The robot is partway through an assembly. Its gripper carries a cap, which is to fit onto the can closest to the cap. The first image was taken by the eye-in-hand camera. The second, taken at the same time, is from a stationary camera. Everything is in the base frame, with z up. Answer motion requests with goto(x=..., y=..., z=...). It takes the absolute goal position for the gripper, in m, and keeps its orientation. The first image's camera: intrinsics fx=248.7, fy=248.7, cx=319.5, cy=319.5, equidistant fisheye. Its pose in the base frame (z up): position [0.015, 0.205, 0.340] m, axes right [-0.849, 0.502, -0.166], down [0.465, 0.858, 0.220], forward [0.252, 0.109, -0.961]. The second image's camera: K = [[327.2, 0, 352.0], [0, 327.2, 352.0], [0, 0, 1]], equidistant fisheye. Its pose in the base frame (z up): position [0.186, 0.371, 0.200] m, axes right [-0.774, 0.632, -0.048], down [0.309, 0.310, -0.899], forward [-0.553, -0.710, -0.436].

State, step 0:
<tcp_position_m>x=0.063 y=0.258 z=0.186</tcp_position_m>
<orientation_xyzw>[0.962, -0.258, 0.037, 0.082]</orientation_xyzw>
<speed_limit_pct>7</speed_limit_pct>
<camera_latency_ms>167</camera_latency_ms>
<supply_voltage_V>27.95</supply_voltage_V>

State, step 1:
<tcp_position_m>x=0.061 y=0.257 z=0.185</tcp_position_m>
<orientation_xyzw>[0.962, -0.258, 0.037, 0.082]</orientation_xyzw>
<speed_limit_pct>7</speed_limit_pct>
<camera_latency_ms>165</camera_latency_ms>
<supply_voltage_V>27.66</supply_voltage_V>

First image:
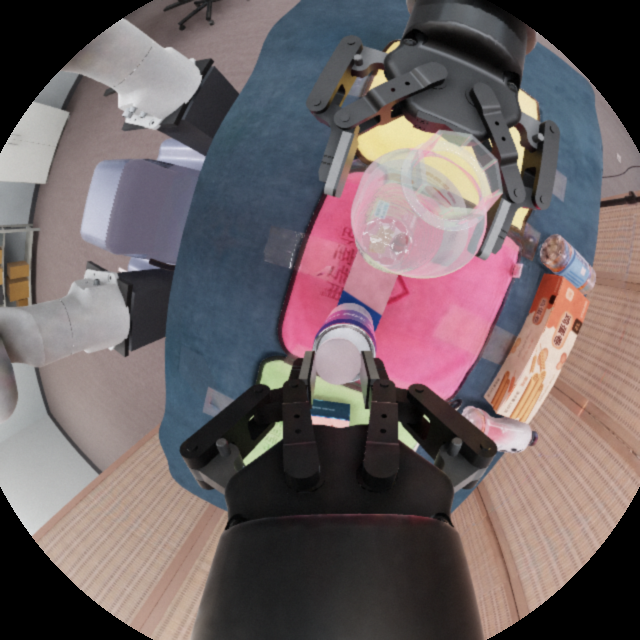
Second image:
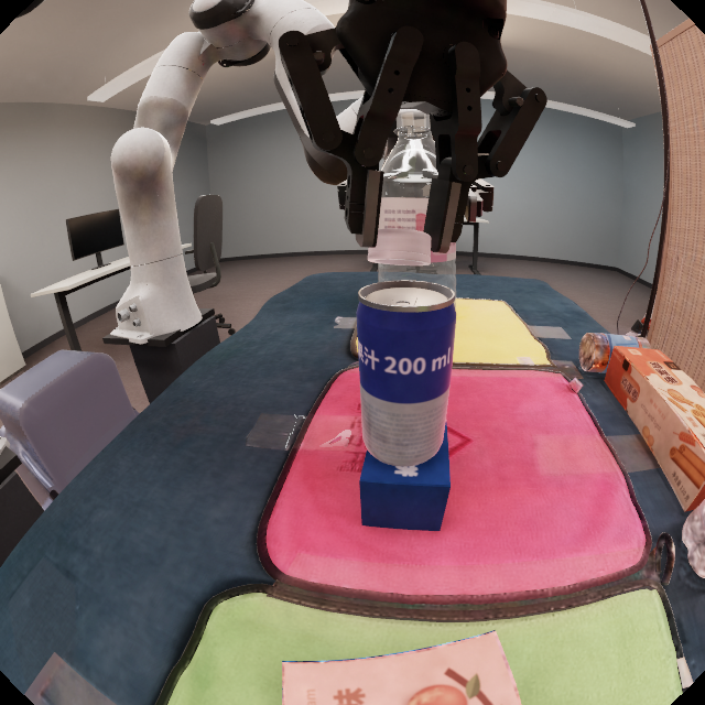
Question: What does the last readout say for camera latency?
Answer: 165 ms
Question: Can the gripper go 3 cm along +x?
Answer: goto(x=0.091, y=0.257, z=0.185)
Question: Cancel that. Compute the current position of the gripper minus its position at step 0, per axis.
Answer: x=-0.002 y=-0.001 z=-0.001
